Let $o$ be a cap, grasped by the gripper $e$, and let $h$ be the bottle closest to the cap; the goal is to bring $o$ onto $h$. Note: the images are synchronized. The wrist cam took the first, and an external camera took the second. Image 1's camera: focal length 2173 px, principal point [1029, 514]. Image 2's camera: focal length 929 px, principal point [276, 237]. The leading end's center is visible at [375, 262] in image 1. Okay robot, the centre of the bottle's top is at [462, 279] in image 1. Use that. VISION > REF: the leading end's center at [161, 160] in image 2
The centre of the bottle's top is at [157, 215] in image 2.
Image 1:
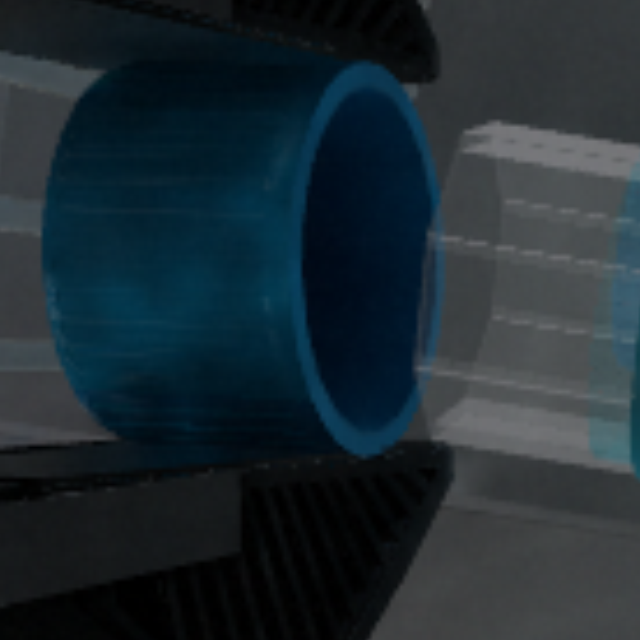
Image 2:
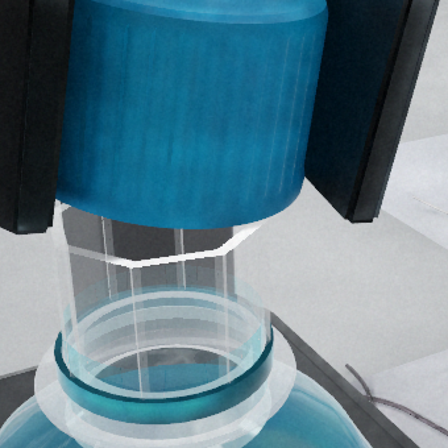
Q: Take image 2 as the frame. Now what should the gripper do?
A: Tilt the cap's tail end 9° left and 3° farther from the camera, pivoting on its leading end. Move the cap 3.0 mm farther from the camera. Then guide it straight on.
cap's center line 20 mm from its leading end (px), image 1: [136, 255]
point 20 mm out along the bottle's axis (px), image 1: [210, 237]
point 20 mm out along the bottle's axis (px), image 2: [146, 44]
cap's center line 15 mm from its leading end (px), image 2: [177, 26]
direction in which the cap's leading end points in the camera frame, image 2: [-0.16, 0.88, 0.45]
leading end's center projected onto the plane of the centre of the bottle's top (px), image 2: [165, 225]
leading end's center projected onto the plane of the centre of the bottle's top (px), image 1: [472, 278]
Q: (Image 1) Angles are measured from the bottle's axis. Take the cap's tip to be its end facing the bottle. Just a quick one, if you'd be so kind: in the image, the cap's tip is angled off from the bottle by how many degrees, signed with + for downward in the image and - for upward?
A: -8°
